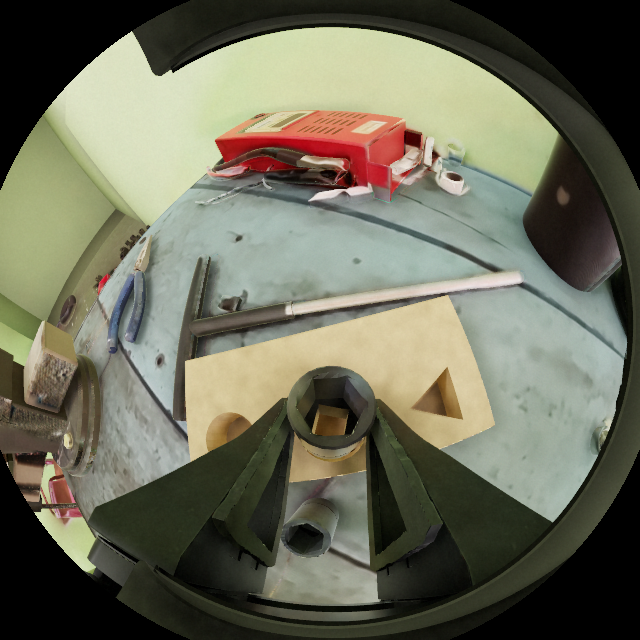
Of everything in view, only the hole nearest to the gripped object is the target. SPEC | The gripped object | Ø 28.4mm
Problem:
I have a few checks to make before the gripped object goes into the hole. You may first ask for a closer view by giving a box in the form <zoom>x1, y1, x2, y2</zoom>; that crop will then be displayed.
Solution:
<zoom>250, 370, 380, 500</zoom>
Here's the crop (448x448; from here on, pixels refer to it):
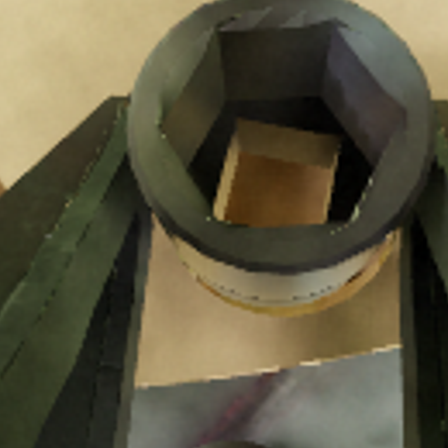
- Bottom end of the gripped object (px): (275, 204)
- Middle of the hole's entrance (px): (281, 201)
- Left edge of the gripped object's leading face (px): (168, 199)
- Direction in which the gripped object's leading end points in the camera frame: [0.02, 0.62, 0.79]
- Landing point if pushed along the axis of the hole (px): (281, 203)
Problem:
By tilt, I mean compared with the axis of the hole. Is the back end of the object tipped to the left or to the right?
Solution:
right
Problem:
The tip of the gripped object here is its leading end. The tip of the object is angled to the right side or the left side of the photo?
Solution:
It is angled to the left side.
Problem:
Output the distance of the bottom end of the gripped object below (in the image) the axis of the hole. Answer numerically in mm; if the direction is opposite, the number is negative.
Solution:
0.3
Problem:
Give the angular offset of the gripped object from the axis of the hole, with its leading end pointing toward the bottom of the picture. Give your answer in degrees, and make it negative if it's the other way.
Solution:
13
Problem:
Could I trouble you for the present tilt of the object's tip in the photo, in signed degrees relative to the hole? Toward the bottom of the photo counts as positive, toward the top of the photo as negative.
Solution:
+13°
